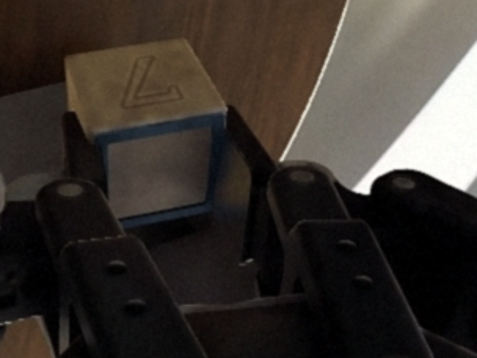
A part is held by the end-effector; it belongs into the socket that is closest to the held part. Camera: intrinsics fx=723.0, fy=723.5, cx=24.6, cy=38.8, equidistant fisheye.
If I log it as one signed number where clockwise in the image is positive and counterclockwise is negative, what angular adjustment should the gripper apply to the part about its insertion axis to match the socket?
-8°
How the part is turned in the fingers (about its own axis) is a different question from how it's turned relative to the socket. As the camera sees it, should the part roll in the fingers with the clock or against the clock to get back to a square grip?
with the clock
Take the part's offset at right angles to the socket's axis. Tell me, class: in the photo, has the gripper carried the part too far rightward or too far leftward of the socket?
It has carried it too far rightward.
